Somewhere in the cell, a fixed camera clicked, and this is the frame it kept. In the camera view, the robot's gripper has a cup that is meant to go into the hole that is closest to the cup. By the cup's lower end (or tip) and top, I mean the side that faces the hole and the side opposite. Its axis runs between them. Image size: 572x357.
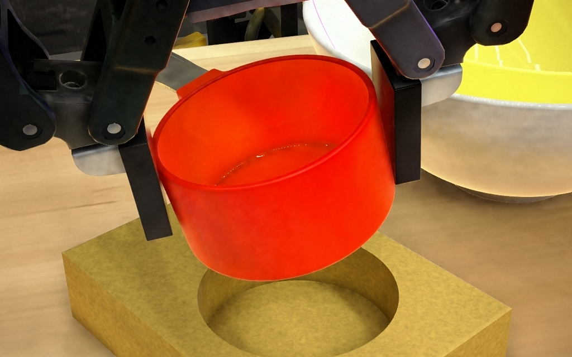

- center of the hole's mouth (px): (297, 291)
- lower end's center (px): (291, 211)
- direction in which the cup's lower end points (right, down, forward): [0.25, 0.78, 0.57]
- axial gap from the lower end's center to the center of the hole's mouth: 36 mm
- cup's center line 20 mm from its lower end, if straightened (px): (290, 150)
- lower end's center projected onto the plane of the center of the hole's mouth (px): (292, 309)
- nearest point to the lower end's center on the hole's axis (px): (297, 194)
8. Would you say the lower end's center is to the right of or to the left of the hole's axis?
left
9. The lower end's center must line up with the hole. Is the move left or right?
right
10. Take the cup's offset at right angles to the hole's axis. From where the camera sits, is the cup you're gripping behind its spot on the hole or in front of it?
In front
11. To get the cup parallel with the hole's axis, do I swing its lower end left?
yes
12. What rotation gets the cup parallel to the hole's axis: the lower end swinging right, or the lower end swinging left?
left
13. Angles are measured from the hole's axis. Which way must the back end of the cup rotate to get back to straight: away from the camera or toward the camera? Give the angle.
Away from the camera, 5°
